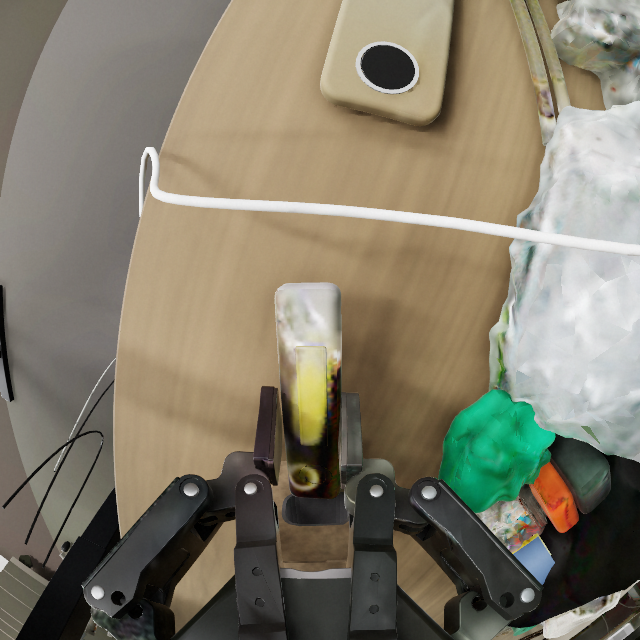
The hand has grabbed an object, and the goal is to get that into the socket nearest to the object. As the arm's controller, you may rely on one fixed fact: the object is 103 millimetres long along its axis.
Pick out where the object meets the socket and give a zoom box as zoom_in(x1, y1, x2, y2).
zoom_in(210, 300, 450, 540)
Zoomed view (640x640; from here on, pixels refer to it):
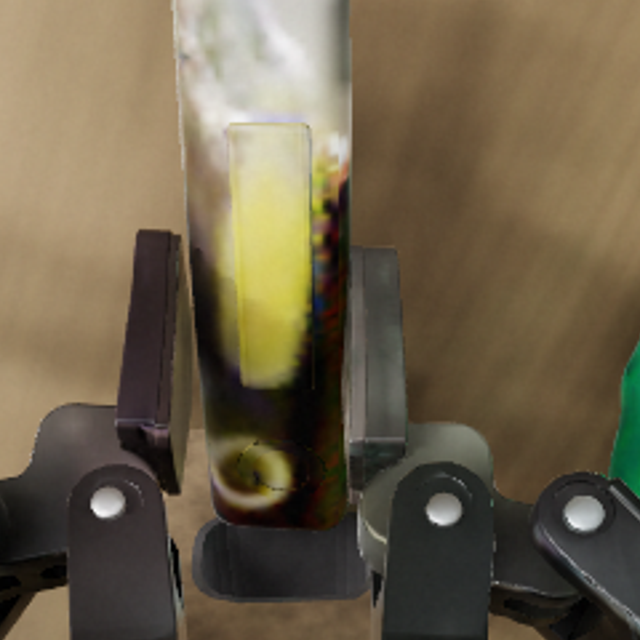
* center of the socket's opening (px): [286, 555]
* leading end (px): [281, 513]
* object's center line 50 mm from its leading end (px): [272, 289]
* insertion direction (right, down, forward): [0.03, 0.97, 0.25]
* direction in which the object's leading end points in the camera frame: [0.02, 0.97, 0.23]
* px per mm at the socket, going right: 5.5
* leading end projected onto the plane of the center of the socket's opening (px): [282, 521]
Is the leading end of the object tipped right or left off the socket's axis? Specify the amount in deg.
left, 1°
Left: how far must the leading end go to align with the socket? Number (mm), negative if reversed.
0
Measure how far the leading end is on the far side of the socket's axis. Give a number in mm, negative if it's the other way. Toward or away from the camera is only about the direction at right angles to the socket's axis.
+9
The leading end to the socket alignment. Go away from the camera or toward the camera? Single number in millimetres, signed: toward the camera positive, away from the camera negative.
+9
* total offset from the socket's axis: 9 mm
